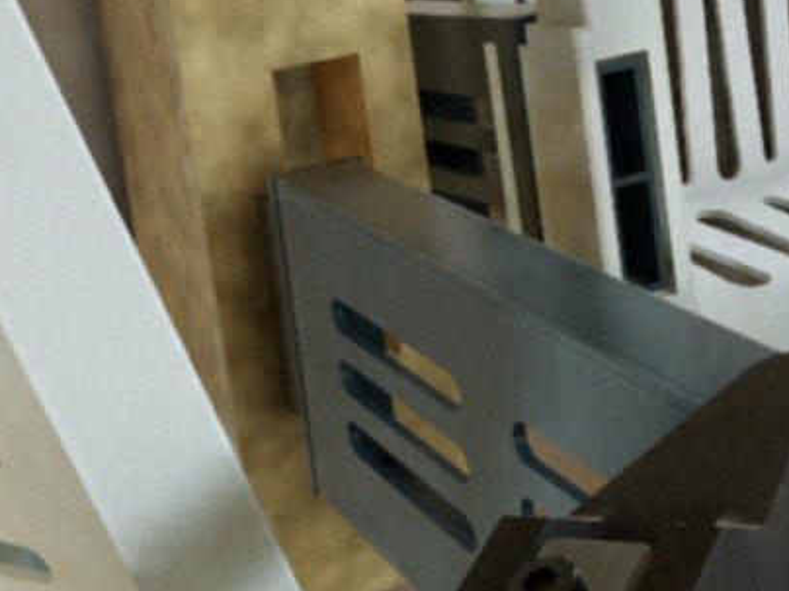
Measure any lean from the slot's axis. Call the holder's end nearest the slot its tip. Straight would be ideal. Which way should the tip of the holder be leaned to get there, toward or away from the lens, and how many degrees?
Toward the lens, 2°
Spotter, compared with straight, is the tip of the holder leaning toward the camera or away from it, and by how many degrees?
Away from the camera, 2°
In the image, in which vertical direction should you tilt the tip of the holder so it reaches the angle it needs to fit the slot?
Down
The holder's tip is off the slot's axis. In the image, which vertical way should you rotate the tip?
Down
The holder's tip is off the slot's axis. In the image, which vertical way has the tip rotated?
Up
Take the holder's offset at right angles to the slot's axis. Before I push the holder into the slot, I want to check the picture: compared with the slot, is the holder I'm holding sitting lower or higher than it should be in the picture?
lower
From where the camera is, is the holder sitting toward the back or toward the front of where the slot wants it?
front
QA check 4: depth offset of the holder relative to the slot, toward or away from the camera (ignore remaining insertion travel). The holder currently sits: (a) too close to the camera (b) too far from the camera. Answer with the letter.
a
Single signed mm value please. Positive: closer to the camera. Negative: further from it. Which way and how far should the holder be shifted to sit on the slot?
-4
